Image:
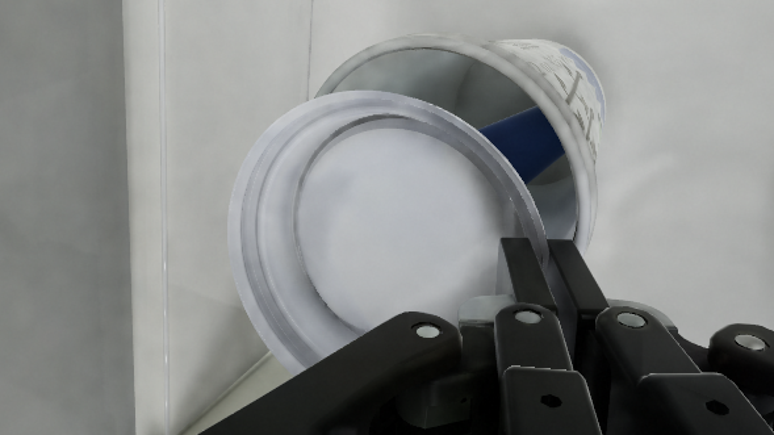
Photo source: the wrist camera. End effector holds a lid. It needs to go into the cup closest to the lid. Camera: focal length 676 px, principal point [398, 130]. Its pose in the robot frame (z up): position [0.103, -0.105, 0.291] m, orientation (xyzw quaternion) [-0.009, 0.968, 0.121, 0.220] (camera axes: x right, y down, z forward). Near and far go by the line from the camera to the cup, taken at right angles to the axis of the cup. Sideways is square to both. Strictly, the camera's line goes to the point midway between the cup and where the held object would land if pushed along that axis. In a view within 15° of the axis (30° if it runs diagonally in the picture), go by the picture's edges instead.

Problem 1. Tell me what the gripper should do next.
Tilt the lid's rear end 4° away from the camera, pivoting on its leading end. Shift the lid 5 mm up in the image and 13 mm toward the camera. Then guide it straight in.
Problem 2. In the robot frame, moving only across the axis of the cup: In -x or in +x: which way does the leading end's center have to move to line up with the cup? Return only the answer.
-x
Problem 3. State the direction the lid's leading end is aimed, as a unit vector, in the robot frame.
[0.06, 0.04, -1.00]
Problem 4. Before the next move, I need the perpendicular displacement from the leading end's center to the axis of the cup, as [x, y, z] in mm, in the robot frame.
[-6.1, -12.6, 0.0]
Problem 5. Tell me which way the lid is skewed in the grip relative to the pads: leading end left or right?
right
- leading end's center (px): [403, 238]
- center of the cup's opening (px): [428, 193]
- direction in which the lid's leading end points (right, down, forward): [0.38, -0.19, 0.91]
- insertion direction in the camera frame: [0.43, -0.23, 0.87]
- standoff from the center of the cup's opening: 5 mm
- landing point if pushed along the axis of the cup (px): [410, 232]
